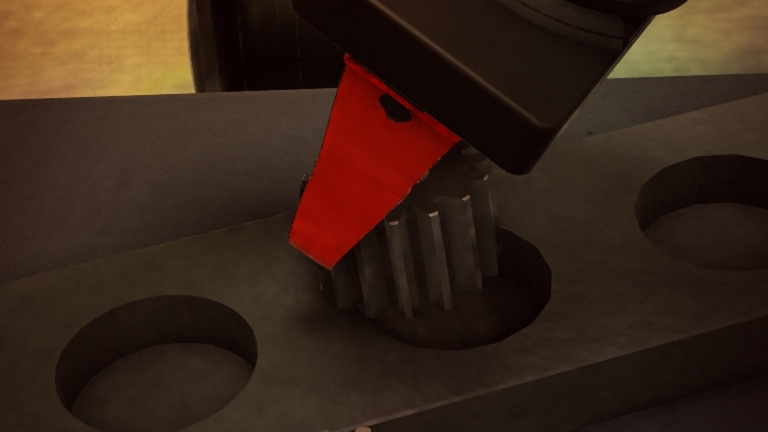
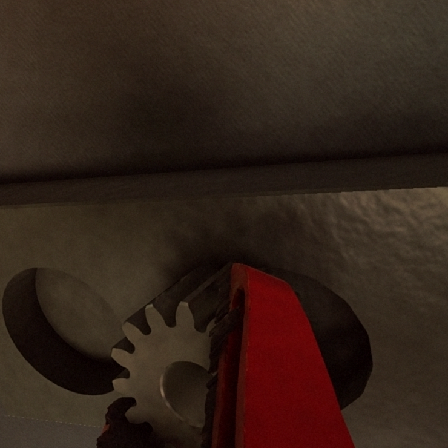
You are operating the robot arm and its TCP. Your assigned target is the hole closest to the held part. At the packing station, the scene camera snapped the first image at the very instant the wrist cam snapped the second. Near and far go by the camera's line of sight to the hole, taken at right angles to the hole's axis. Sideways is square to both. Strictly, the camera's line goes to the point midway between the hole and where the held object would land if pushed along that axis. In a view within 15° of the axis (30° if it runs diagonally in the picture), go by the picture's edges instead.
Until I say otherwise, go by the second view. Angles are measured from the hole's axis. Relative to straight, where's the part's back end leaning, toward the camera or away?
It's leaning toward the camera.
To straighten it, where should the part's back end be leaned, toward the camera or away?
It should be leaned away from the camera.
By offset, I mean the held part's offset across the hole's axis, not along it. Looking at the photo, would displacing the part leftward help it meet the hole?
No
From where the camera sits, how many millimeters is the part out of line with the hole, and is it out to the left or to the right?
9.7 mm, to the left
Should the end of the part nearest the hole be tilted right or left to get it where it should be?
left
